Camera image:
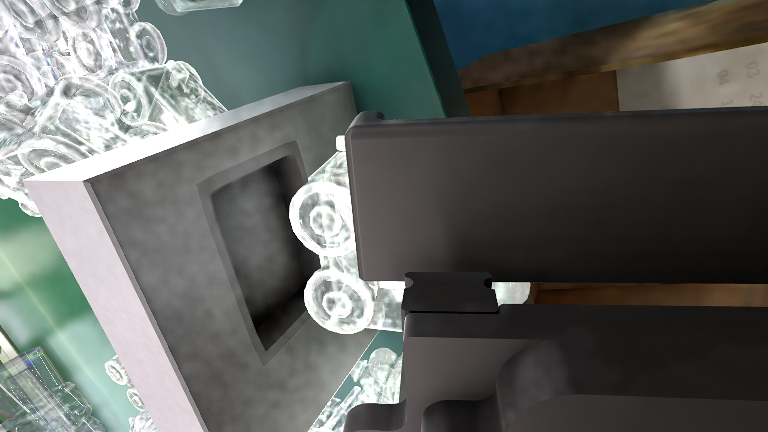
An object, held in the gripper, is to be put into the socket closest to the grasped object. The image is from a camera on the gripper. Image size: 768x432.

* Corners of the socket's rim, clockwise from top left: (205, 194), (294, 148), (330, 285), (264, 354)
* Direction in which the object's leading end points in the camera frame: [-0.98, -0.02, 0.21]
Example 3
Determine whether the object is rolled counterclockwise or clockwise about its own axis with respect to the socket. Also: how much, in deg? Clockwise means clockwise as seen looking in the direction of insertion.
Clockwise, 0.5 deg
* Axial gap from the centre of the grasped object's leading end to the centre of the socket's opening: 8.9 mm
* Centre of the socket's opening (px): (279, 248)
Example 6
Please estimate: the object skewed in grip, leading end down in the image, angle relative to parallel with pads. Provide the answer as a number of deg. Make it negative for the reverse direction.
0.9
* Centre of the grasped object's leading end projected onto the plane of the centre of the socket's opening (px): (294, 234)
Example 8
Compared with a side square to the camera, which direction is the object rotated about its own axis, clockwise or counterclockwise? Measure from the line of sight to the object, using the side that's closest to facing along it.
Counterclockwise
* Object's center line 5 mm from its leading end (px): (331, 236)
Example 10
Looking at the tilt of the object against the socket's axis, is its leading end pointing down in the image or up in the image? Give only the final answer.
Down
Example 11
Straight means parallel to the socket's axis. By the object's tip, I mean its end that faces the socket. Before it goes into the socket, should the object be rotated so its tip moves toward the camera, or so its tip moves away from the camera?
It should be rotated so its tip moves away from the camera.
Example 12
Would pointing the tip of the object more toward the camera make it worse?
Yes
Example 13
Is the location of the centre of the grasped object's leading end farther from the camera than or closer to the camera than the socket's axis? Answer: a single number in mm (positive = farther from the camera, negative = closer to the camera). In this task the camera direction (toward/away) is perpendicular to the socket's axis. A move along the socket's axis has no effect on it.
6.0
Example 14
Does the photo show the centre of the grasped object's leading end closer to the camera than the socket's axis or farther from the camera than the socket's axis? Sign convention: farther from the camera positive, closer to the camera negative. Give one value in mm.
6.0
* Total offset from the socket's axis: 7.8 mm
